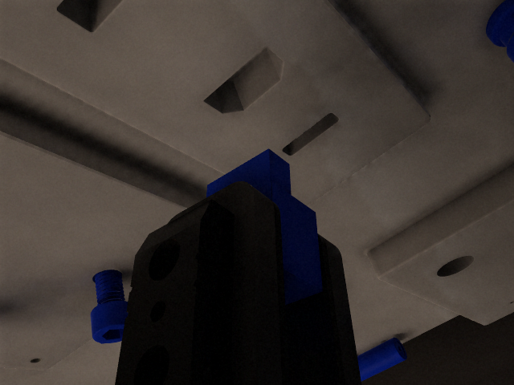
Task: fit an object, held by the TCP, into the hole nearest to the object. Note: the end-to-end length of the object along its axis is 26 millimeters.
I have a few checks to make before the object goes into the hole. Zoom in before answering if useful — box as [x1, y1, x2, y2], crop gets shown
[120, 40, 340, 260]
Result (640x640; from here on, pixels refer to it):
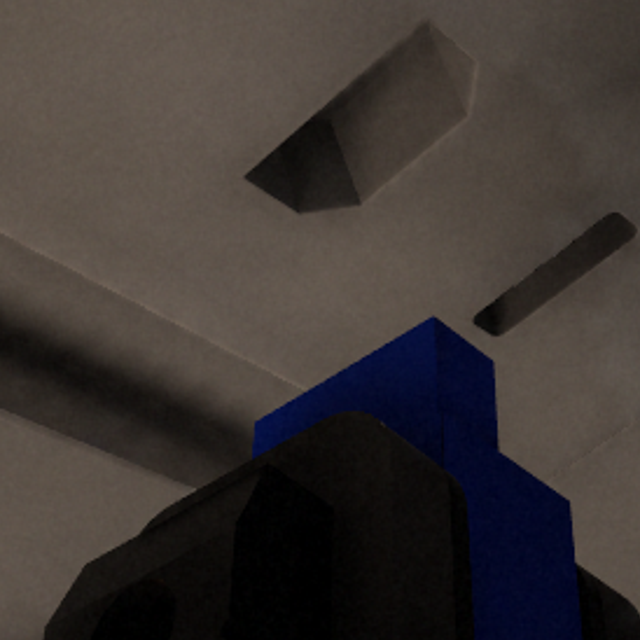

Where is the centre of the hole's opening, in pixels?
(374, 133)

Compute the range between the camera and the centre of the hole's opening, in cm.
11.7 cm

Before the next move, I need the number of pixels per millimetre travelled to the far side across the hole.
9.6

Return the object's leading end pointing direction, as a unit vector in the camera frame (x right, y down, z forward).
[0.00, -0.80, 0.60]

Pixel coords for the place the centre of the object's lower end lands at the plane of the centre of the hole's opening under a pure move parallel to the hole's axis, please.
(300, 166)

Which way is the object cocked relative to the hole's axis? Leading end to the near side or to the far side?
far side
